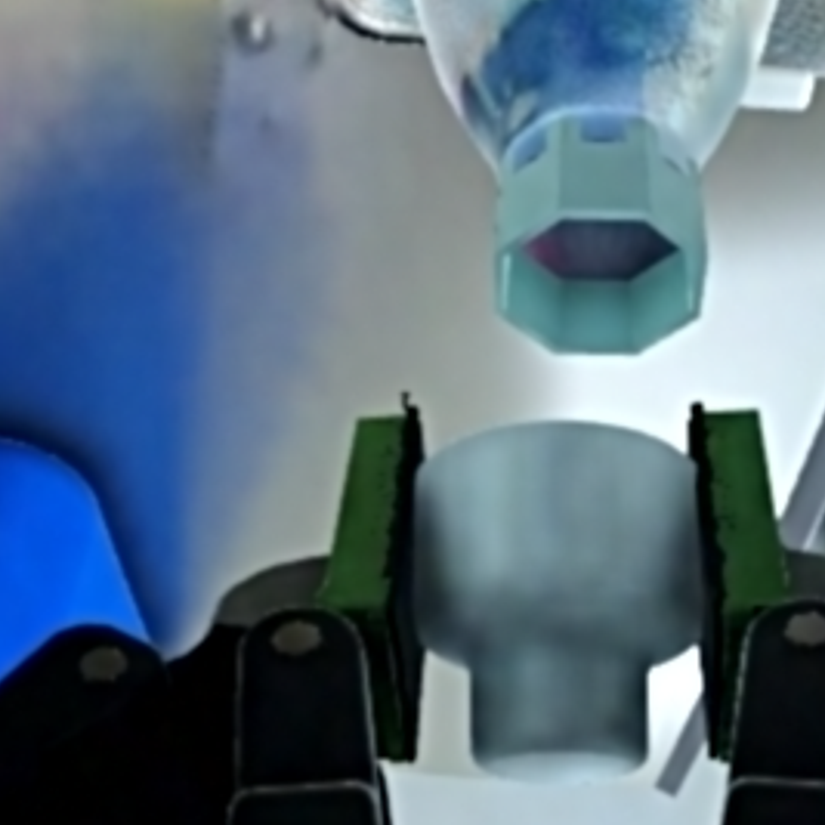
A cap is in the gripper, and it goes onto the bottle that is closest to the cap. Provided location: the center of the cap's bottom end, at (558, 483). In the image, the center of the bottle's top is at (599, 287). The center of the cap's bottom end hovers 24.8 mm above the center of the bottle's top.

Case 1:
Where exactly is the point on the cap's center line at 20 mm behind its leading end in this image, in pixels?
(559, 636)
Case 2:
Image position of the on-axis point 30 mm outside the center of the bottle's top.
(601, 475)
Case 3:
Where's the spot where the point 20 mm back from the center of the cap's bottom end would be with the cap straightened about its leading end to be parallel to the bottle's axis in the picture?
(555, 626)
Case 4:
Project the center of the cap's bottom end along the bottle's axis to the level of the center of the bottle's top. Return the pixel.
(562, 333)
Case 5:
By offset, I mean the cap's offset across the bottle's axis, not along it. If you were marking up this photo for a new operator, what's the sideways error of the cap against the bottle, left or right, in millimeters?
Left, 4.9 mm
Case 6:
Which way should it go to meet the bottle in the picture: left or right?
Right
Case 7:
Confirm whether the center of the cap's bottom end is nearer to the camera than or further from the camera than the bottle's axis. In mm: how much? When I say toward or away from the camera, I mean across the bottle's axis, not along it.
8.9 mm further
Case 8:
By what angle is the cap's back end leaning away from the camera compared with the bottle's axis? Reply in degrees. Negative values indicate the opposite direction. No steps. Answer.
8.4
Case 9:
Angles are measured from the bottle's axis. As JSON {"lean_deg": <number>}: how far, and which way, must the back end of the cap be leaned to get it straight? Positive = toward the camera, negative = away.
{"lean_deg": 8.4}
